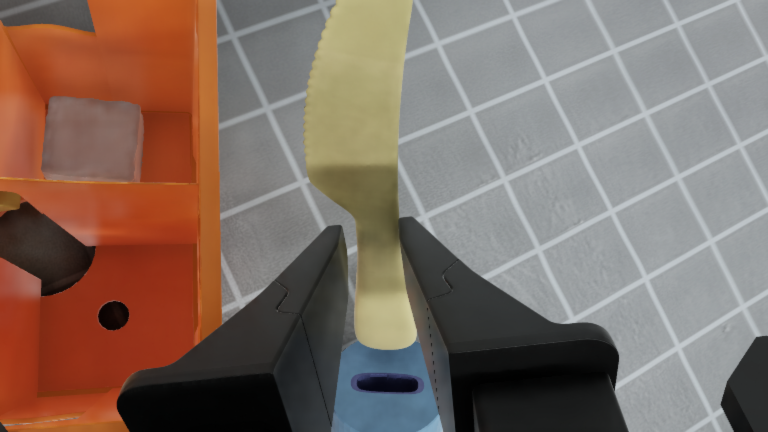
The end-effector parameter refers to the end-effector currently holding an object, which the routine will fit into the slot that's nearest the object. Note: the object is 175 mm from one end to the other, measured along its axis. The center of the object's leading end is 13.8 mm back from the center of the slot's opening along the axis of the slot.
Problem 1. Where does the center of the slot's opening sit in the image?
(387, 383)

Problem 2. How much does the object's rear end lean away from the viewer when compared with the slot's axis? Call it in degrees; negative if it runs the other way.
-15

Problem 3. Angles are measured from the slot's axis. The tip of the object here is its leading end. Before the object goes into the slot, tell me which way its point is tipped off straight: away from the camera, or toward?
Away

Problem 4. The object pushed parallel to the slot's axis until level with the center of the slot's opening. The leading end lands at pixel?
(386, 367)

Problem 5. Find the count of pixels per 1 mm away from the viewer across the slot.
2.3

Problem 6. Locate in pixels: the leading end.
(387, 346)

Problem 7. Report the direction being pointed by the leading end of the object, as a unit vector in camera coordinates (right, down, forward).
[0.04, 0.53, 0.85]

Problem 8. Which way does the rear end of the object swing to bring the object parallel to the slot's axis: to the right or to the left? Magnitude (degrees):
right, 3°

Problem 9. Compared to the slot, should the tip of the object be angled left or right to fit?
Left.

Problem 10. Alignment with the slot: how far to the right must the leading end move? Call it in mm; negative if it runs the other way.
0.4

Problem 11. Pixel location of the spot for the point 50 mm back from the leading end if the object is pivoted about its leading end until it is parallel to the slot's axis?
(390, 255)

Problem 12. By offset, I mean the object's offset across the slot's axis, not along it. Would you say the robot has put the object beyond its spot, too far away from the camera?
Yes

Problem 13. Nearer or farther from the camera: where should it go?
nearer
